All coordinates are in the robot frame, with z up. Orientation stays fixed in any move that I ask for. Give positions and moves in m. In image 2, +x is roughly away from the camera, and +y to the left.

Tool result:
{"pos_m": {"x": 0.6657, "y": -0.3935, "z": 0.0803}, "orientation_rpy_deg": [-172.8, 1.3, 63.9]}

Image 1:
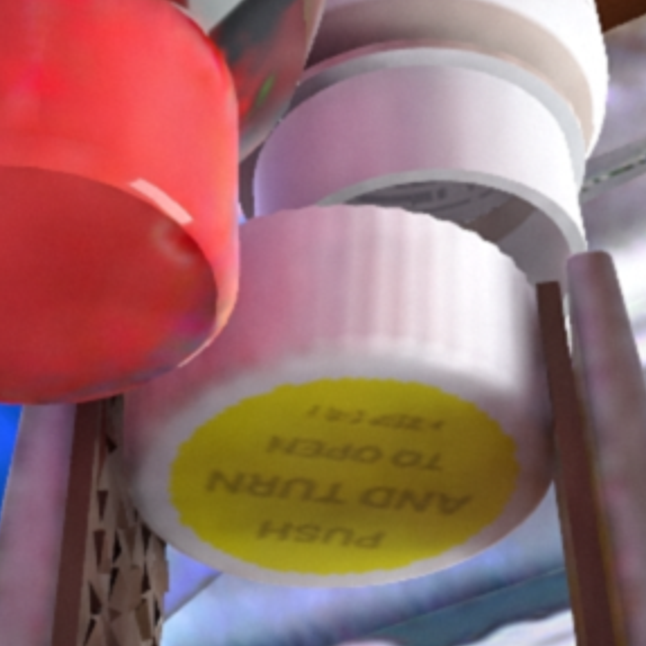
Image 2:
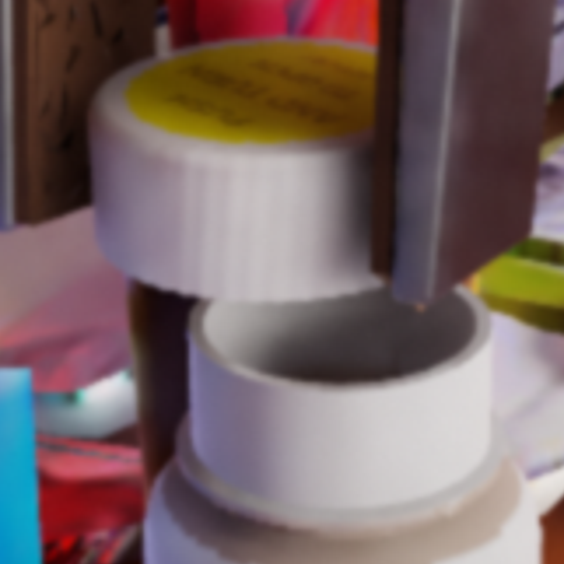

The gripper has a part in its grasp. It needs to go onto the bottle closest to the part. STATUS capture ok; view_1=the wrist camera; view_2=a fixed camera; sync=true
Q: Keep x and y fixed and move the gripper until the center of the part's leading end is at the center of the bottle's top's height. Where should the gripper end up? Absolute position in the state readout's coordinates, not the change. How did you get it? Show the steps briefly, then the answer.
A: Now at {"x": 0.6657, "y": -0.3935, "z": 0.0803}
Move by {"x": 0.0000, "y": 0.0000, "z": -0.0079}
x: 0.6657 + 0.0000 = 0.6657
y: -0.3935 + 0.0000 = -0.3935
z: 0.0803 - 0.0079 = 0.0724
=> {"x": 0.6657, "y": -0.3935, "z": 0.0724}

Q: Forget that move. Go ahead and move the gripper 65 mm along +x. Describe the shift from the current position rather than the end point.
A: {"x": 0.0650, "y": 0.0000, "z": 0.0000}
